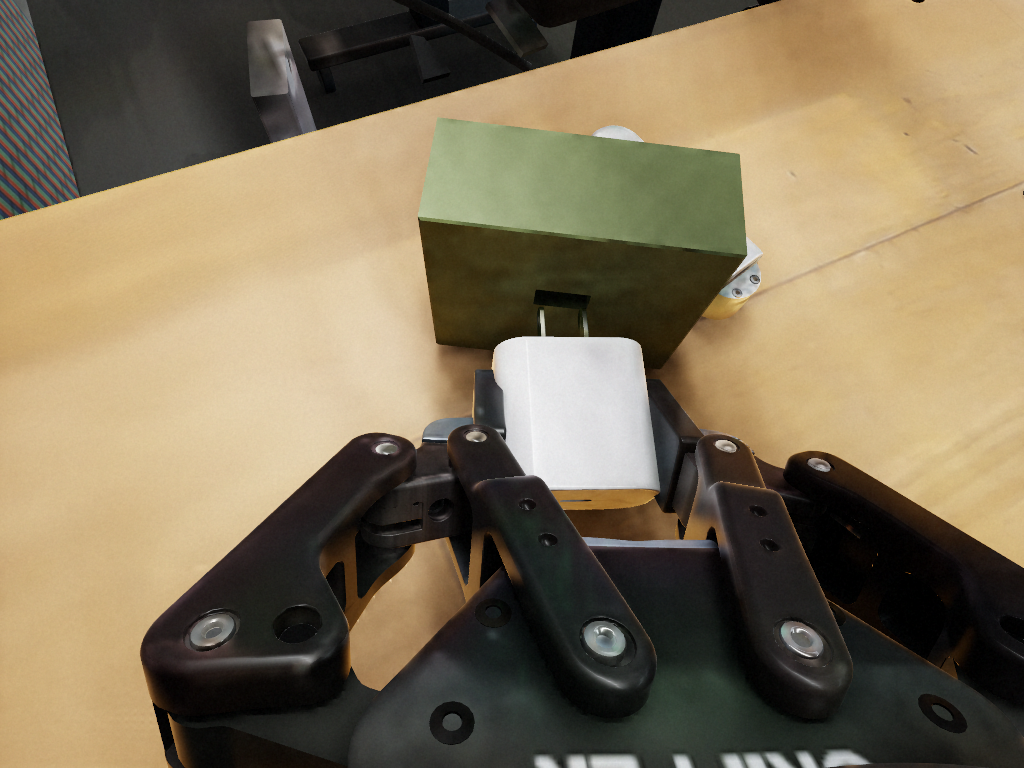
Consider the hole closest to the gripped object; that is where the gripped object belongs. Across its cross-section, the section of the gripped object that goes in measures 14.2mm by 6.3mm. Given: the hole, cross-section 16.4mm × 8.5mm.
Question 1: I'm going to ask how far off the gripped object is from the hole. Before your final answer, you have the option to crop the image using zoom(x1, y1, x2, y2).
zoom(480, 220, 720, 460)
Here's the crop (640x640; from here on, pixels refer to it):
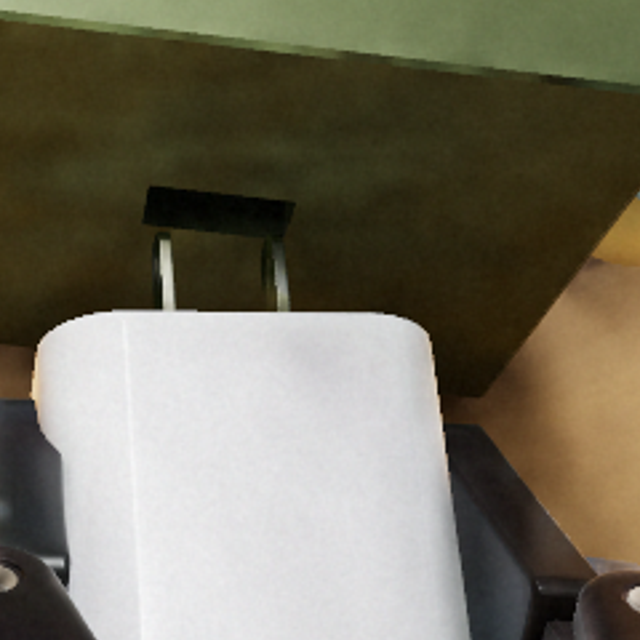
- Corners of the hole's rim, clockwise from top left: (148, 185), (297, 202), (283, 240), (141, 224)
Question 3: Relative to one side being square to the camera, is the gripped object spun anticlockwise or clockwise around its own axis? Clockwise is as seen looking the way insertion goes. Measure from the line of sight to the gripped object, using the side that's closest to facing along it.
Clockwise
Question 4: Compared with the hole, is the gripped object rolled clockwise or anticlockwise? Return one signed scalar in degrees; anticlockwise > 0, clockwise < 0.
-1.4
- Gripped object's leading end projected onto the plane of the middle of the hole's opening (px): (216, 228)
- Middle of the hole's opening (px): (217, 213)
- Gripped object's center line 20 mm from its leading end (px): (228, 400)
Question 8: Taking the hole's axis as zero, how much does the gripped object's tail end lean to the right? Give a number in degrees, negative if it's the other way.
7.5
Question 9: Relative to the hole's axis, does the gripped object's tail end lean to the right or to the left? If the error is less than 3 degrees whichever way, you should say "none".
Right
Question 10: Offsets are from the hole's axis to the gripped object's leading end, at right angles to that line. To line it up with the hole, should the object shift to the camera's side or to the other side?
the camera's side
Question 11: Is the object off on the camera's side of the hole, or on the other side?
the other side
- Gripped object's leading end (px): (215, 239)
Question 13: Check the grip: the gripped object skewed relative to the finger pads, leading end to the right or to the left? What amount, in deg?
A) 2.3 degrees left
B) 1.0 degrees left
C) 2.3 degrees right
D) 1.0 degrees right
A
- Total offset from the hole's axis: 3.2 mm
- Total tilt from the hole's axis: 7.5 degrees
